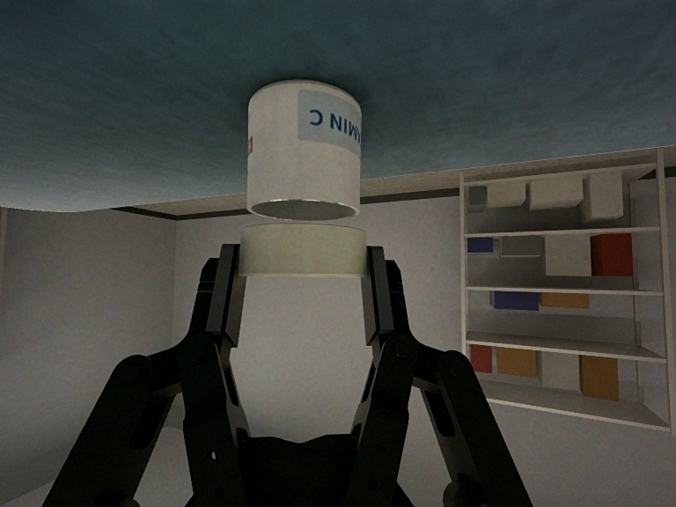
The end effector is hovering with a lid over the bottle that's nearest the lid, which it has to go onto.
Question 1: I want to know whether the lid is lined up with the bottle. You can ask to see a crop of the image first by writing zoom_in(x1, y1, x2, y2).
zoom_in(170, 130, 400, 360)
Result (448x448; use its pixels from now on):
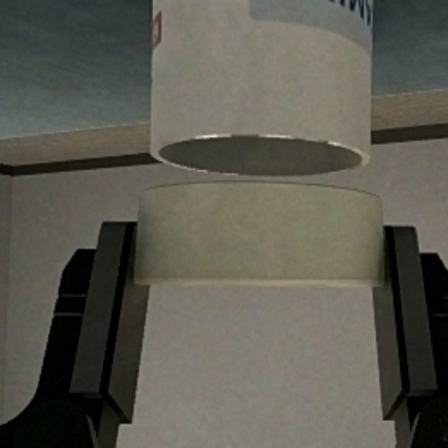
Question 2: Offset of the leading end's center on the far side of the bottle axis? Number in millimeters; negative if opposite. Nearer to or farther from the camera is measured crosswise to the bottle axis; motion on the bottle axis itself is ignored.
-0.2
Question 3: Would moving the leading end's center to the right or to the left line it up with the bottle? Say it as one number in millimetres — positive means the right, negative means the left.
-0.4
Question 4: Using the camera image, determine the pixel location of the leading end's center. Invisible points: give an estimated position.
(263, 199)
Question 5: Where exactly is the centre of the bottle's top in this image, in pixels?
(262, 159)
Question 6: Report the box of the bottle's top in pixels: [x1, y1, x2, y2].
[150, 134, 369, 176]
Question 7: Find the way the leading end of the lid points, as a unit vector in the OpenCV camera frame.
[0.01, -1.00, 0.06]
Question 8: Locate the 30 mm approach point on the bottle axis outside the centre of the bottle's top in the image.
(259, 293)
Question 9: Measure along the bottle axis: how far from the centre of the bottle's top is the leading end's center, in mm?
9.1 mm
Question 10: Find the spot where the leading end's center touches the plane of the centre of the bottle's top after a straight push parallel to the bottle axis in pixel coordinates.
(264, 159)
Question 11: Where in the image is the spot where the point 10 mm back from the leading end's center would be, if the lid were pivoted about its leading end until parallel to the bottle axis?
(262, 244)
